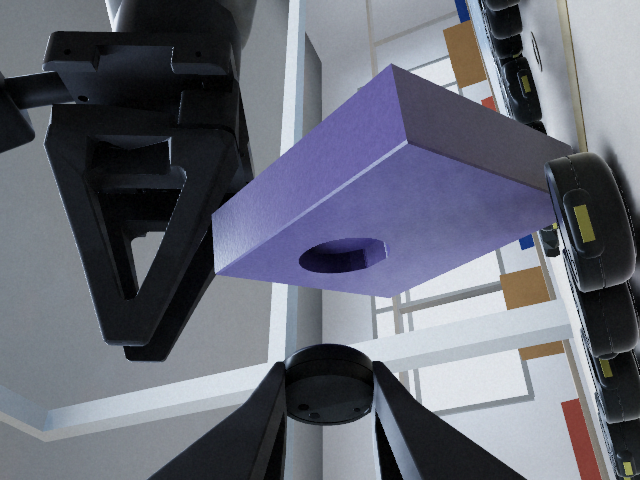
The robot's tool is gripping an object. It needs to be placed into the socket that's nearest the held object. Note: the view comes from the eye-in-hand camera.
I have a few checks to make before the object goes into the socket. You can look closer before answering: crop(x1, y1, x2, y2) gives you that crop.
crop(120, 170, 430, 480)
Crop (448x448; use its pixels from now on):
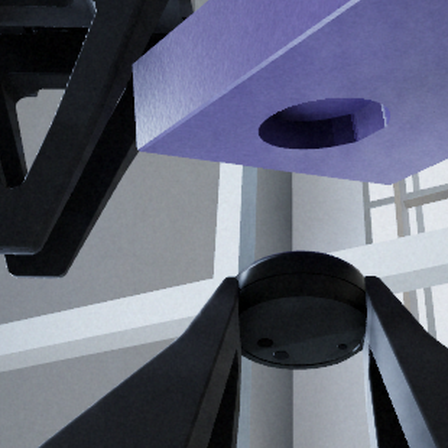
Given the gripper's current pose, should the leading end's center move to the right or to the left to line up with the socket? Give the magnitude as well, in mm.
10.3 mm right
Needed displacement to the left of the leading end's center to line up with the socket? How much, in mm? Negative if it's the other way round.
-10.3
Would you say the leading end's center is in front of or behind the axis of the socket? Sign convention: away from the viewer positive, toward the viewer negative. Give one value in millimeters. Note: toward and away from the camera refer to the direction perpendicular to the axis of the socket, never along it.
-7.4
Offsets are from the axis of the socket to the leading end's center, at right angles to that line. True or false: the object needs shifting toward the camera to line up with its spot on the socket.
False
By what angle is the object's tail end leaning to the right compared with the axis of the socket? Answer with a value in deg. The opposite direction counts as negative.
-4.4
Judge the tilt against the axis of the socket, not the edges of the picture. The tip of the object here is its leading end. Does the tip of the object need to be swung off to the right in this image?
No.
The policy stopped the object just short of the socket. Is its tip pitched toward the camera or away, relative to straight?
Its tip is pitched away from the camera.
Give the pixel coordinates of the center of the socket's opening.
[325, 125]
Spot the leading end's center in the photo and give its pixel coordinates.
[299, 280]
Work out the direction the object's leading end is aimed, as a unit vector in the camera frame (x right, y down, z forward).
[-0.01, -0.72, 0.70]
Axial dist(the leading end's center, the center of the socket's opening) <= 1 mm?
no
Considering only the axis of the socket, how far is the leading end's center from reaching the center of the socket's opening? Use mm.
36.2 mm
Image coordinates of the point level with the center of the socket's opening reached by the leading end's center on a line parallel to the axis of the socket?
[278, 119]
